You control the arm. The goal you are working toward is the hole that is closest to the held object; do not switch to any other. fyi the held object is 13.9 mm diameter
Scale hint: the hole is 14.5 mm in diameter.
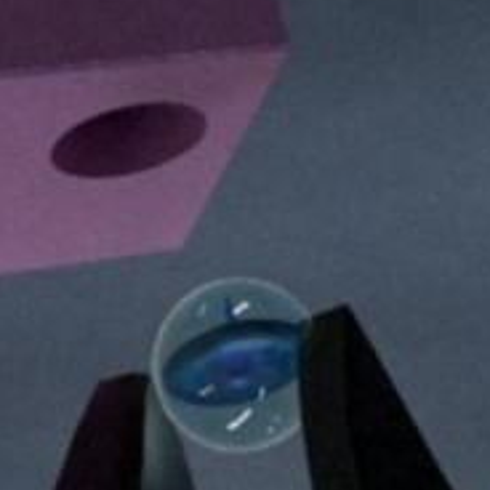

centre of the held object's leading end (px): (220, 295)
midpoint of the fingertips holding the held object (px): (275, 462)
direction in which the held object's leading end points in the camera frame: [-0.24, -0.74, 0.63]
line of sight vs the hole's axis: 65 degrees
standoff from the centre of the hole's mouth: 17.4 mm
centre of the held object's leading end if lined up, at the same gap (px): (174, 320)
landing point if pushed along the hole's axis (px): (173, 114)

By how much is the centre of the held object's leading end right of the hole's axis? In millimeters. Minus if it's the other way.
4.4

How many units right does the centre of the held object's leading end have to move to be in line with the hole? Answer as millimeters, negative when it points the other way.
-4.4

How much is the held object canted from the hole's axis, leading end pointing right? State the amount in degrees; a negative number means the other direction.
1

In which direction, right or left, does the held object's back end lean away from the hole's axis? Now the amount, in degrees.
left, 1 degree

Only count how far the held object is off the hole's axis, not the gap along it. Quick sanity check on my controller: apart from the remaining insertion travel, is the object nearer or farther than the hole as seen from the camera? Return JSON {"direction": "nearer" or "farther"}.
{"direction": "nearer"}

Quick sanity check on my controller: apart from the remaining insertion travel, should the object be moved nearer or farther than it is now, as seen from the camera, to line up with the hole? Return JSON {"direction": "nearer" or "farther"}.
{"direction": "farther"}

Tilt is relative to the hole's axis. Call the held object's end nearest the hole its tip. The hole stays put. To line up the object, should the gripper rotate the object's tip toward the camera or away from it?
Rotate the tip 16° toward the camera.
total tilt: 16 degrees
